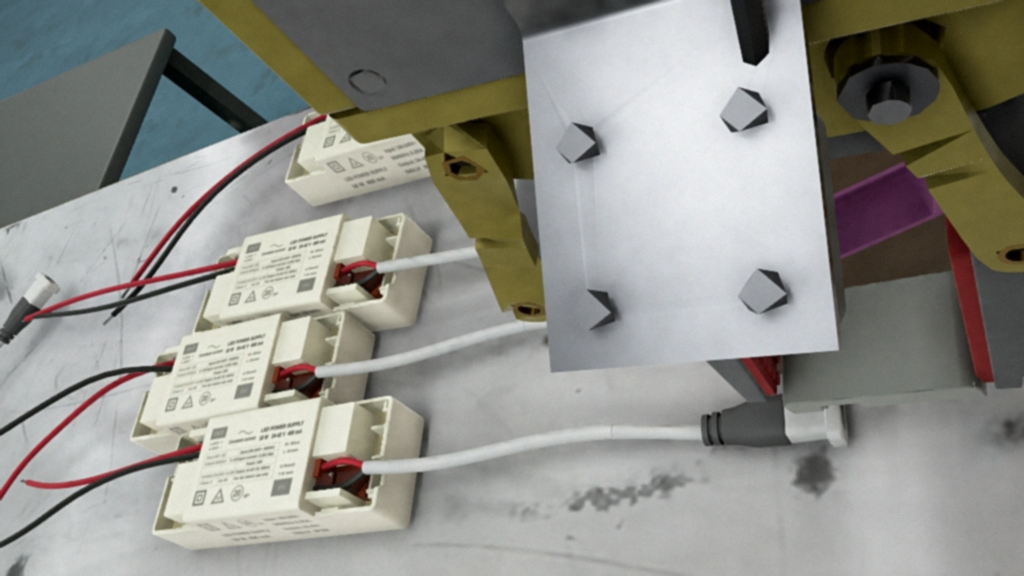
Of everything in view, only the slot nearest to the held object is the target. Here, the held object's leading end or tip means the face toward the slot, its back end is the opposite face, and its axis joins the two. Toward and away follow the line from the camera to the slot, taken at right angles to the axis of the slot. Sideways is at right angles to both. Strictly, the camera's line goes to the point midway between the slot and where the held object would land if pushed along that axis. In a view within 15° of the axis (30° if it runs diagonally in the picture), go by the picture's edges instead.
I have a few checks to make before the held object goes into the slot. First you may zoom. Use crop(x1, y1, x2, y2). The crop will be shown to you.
crop(594, 0, 1024, 430)
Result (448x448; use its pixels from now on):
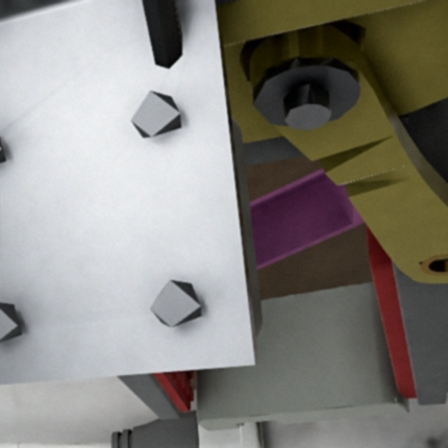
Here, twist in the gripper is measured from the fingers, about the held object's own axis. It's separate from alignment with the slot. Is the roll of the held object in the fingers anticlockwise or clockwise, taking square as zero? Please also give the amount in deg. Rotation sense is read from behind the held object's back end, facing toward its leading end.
9° anticlockwise
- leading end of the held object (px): [295, 309]
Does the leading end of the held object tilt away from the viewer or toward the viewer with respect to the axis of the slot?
toward
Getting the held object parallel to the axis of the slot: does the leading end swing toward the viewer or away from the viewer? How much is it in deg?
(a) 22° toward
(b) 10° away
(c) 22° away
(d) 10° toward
b
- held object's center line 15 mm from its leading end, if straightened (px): [323, 366]
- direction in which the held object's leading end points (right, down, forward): [0.07, -0.93, 0.36]
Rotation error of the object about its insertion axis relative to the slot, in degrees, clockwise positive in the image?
-8
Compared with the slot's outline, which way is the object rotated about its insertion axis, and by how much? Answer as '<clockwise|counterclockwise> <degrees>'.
counterclockwise 8
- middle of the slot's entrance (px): [257, 235]
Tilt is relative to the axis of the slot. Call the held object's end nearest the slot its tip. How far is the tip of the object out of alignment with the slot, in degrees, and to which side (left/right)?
20 degrees, right
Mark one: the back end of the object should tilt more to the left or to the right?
right
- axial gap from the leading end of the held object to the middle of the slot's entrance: 22.0 mm
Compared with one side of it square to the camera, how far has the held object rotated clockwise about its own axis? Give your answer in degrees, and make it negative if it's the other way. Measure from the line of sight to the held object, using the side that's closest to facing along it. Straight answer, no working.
-16
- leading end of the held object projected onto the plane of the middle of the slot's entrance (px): [257, 234]
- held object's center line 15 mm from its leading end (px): [300, 376]
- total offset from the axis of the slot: 0.6 mm
